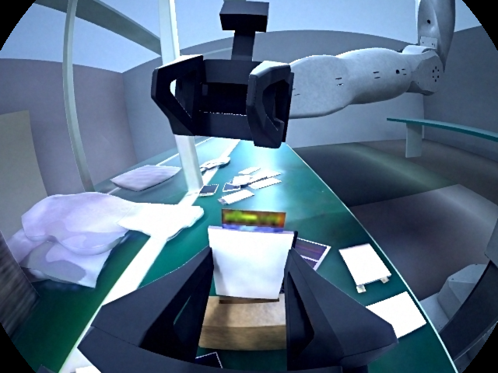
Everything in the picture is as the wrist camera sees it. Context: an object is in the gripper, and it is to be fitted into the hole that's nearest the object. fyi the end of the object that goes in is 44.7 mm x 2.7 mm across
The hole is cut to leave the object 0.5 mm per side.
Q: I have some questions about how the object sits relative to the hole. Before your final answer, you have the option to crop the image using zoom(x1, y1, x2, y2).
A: zoom(160, 150, 340, 330)
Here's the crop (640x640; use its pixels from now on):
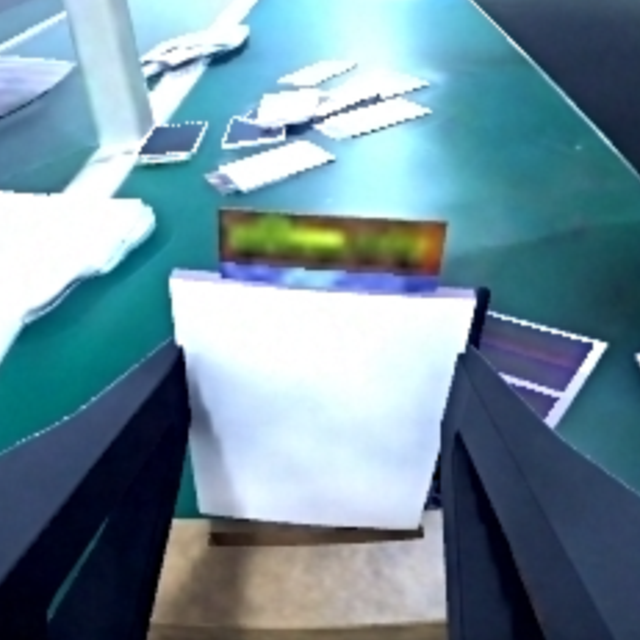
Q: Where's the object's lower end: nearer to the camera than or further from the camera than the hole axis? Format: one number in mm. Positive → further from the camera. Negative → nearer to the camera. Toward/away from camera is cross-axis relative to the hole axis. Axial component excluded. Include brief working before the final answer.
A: Leading end at [308, 519], hole at [313, 538]
Gap along the axis ≈ 6.5 mm
Pushed straight in, it lands at [313, 537]
Its miss has a component of 1.3 px further from the camera
Scale that way ≈ 3.59 px/mm
Offset = 1.3 / 3.59 = 0.4 mm
So: 0.4
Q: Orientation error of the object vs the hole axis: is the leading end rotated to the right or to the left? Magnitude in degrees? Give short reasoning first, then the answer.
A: Leading end at [308, 519]
50 mm back along its center line: [321, 353]
If it were straight, that would be at [260, 332]
The difference has a component of 52.9 px to the right
At about 6.29 px/mm, that's 52.9 / 6.29 = 8.4 mm
Its back end leans asin(8.4 / 50) = 10° that way, so its leading end points to the left
So: 10° left
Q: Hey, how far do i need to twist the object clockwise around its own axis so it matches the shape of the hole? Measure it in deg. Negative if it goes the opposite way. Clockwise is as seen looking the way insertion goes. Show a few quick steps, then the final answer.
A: Across its leading end, its midline runs from [200, 508] to [416, 524]
Matched to the hole, that would run from [200, 508] to [416, 524]
So it's rolled about 0°
So: 0
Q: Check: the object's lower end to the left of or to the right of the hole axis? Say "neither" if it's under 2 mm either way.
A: neither
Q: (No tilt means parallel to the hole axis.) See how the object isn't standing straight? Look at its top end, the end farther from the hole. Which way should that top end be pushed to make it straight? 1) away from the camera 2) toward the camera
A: 1
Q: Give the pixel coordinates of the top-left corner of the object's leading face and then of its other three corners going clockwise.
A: [201, 503], [416, 519], [416, 530], [199, 513]
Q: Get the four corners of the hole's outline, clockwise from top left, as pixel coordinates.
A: [210, 532], [423, 524], [423, 538], [207, 545]
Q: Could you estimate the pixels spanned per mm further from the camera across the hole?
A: 3.6
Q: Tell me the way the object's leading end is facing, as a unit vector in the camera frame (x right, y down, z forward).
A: [-0.05, 0.90, 0.44]
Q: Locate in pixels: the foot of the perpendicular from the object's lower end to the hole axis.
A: [308, 520]
